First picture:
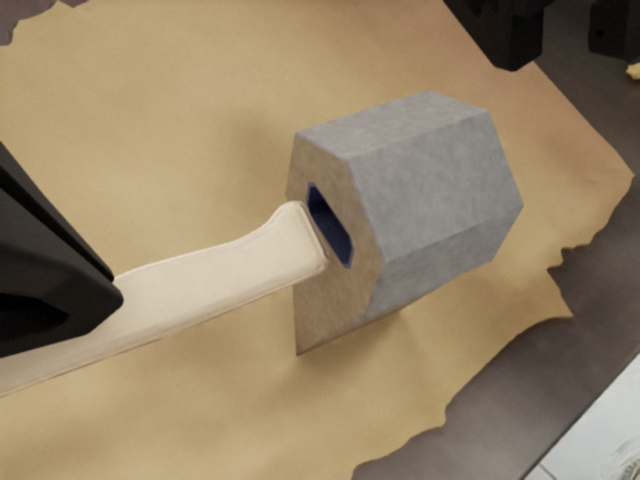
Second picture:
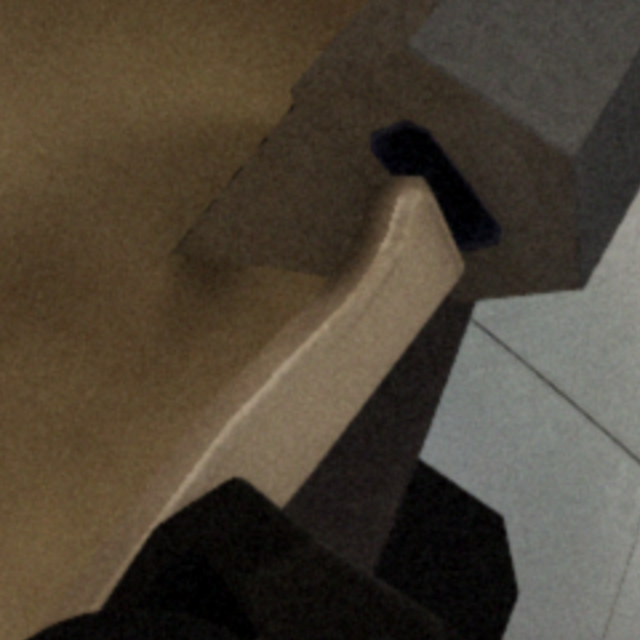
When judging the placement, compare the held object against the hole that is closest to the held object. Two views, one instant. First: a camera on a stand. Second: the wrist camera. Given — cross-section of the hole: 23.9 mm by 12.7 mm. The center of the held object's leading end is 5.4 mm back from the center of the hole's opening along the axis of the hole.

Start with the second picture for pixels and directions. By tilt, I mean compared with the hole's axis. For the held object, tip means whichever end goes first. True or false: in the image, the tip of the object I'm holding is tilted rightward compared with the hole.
True
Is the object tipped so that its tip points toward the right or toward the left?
Its tip points toward the right.
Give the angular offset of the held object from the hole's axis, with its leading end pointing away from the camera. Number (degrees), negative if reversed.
-2
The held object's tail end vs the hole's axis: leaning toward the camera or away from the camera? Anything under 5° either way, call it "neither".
neither
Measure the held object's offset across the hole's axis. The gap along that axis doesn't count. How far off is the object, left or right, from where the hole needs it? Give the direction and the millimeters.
2.1 mm right
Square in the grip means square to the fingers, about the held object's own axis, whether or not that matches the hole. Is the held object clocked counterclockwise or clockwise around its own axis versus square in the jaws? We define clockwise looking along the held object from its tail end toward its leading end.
clockwise
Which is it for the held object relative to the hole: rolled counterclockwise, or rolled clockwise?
clockwise
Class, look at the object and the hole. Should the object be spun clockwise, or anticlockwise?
anticlockwise
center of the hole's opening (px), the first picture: (329, 225)
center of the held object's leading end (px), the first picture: (316, 234)
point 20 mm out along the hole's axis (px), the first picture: (266, 248)
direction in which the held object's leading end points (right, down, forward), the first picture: [0.89, -0.34, 0.31]
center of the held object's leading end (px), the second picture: (430, 218)
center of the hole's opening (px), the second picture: (435, 188)
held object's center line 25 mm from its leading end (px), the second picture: (339, 330)
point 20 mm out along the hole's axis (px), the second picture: (373, 276)
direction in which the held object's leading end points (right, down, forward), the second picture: [0.62, -0.75, 0.26]
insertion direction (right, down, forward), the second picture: [0.56, -0.77, 0.30]
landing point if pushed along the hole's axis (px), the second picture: (446, 196)
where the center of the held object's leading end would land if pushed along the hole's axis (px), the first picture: (332, 227)
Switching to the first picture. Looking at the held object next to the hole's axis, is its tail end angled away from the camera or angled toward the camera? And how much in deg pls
away, 4°
